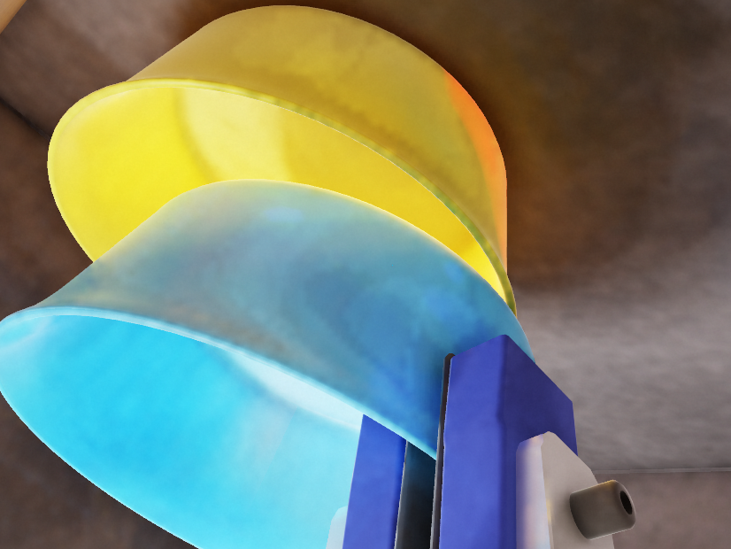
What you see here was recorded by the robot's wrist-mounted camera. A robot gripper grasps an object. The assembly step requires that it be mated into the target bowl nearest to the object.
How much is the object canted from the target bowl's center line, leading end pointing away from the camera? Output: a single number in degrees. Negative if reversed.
2

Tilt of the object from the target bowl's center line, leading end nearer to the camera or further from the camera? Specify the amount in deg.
further, 2°

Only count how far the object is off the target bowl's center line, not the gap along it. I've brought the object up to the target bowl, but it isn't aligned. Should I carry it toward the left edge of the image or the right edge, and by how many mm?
The left edge, 18.6 mm

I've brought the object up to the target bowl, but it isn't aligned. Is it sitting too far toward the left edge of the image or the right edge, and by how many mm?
The right edge, 18.6 mm

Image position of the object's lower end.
(336, 321)

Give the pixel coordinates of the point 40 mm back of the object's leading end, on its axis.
(263, 475)

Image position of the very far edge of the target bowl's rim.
(240, 364)

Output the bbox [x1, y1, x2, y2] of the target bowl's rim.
[56, 87, 506, 397]

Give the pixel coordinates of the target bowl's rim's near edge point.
(326, 122)

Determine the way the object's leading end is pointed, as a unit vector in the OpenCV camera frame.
[0.34, -0.69, 0.63]

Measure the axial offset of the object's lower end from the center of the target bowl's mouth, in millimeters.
4.5 mm

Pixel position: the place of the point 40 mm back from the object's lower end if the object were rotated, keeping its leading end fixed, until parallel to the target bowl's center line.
(271, 481)

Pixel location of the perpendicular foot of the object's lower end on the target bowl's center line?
(265, 289)

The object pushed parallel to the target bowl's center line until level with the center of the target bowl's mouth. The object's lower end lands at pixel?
(342, 306)
